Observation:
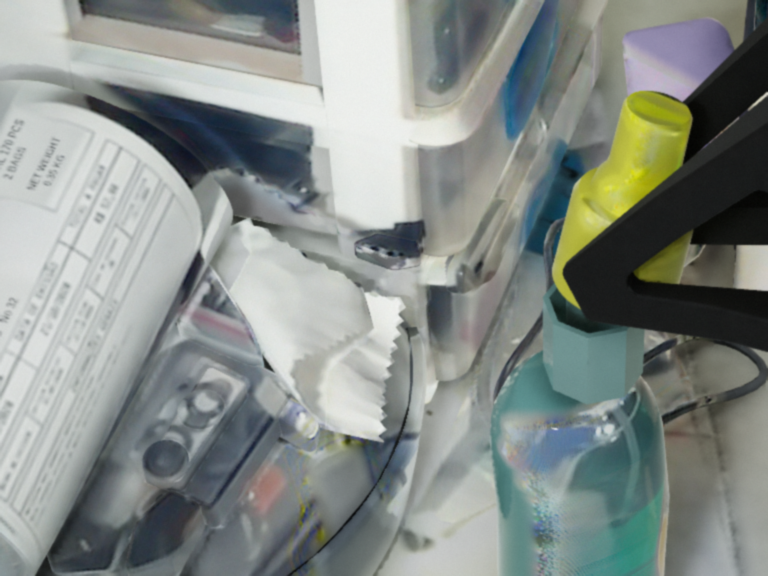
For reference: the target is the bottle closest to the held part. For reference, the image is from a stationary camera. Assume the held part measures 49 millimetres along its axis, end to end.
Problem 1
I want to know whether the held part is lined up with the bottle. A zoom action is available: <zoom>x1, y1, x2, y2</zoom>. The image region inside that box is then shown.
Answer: <zoom>408, 40, 768, 400</zoom>
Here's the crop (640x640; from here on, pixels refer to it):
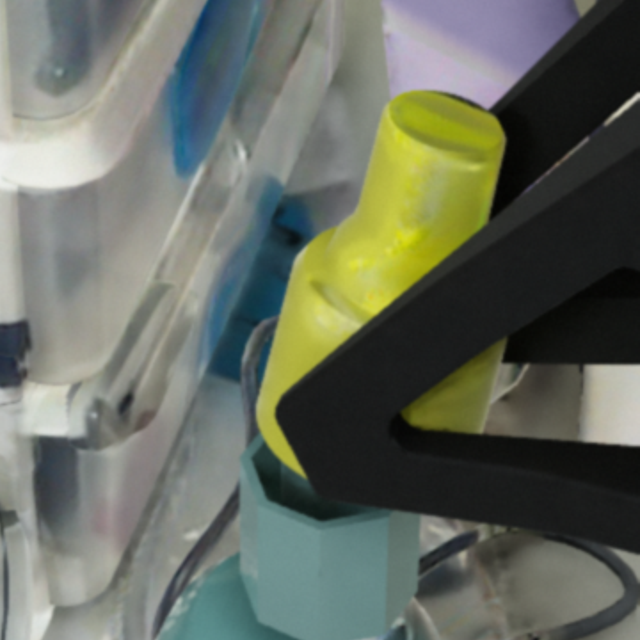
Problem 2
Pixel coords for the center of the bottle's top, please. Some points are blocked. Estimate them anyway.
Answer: (330,465)
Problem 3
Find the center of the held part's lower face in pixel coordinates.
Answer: (364,438)
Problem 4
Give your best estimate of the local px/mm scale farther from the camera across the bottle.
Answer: 5.4
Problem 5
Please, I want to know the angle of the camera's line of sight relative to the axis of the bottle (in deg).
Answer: 45°
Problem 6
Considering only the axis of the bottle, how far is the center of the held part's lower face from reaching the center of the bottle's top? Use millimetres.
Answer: 3.4 mm
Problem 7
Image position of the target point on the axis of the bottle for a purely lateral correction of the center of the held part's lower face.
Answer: (330,446)
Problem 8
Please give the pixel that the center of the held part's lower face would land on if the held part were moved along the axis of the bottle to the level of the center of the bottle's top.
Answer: (363,456)
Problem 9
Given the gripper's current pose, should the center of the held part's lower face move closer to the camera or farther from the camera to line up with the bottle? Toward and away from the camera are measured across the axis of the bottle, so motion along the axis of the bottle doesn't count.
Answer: Closer
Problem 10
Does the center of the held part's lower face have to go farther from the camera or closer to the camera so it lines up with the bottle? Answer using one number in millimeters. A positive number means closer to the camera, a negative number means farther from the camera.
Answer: 1.7
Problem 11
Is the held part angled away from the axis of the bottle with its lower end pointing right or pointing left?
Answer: Left
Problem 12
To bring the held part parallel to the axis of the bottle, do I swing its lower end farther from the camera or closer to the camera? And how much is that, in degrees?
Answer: Farther, 8°
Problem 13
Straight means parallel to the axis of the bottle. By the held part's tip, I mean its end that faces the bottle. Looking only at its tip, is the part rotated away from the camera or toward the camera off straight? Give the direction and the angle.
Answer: Toward the camera, 8°
